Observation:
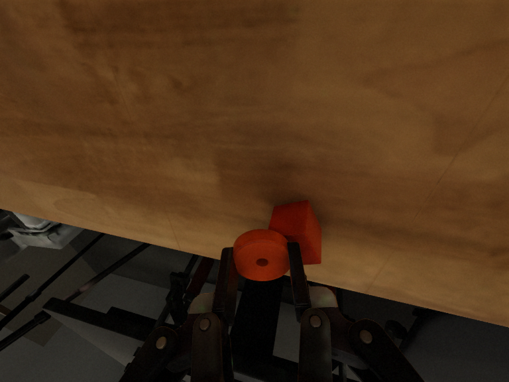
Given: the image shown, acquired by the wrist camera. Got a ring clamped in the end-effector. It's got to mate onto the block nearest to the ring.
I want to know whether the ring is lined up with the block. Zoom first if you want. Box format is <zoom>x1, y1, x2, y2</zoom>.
<zoom>140, 140, 340, 340</zoom>
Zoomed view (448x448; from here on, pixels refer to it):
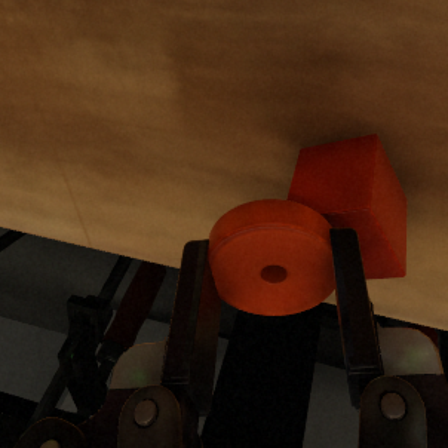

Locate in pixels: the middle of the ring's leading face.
(272, 246)

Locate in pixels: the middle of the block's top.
(343, 249)

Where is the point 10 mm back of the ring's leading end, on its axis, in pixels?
(272, 274)

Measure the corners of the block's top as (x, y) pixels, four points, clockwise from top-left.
(278, 219), (369, 207), (407, 279), (322, 284)

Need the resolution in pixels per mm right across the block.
3.4

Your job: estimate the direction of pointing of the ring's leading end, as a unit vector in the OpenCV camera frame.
[0.03, -0.52, 0.85]

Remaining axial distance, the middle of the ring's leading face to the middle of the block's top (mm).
9 mm

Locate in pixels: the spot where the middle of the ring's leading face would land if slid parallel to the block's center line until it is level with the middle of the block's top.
(279, 222)

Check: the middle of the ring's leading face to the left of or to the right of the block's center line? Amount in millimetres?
Left, 20 mm

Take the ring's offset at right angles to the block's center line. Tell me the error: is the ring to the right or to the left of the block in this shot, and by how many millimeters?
To the left, 20 millimeters

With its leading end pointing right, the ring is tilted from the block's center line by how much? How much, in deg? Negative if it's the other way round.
-12

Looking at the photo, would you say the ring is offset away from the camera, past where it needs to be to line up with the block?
No

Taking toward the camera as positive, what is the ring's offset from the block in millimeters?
5 mm

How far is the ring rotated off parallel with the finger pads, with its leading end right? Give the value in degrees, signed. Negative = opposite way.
0

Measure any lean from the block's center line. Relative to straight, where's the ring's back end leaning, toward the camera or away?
It's leaning toward the camera.

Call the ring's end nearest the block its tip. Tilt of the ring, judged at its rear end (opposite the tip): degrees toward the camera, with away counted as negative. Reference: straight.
8°

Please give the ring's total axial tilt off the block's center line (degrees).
15°
